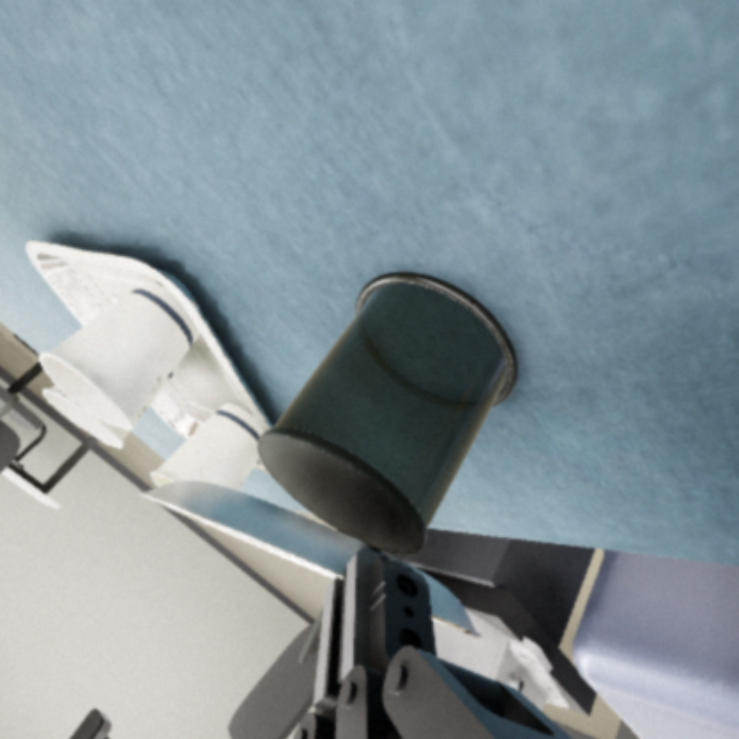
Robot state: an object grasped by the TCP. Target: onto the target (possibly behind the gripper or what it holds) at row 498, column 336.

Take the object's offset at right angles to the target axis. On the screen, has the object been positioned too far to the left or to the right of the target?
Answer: It has been positioned too far to the right.
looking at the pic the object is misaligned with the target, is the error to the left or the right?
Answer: to the right
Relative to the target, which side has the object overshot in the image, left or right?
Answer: Right
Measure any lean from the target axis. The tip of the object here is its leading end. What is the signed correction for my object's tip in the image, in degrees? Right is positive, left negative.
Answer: 10°
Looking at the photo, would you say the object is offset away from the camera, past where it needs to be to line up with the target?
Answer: No
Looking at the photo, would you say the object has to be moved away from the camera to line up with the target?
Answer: Yes
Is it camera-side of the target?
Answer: Yes.
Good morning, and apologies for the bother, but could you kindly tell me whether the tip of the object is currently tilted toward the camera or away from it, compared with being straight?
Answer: Toward
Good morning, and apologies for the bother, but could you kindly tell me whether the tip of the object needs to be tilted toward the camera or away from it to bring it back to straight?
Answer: Away
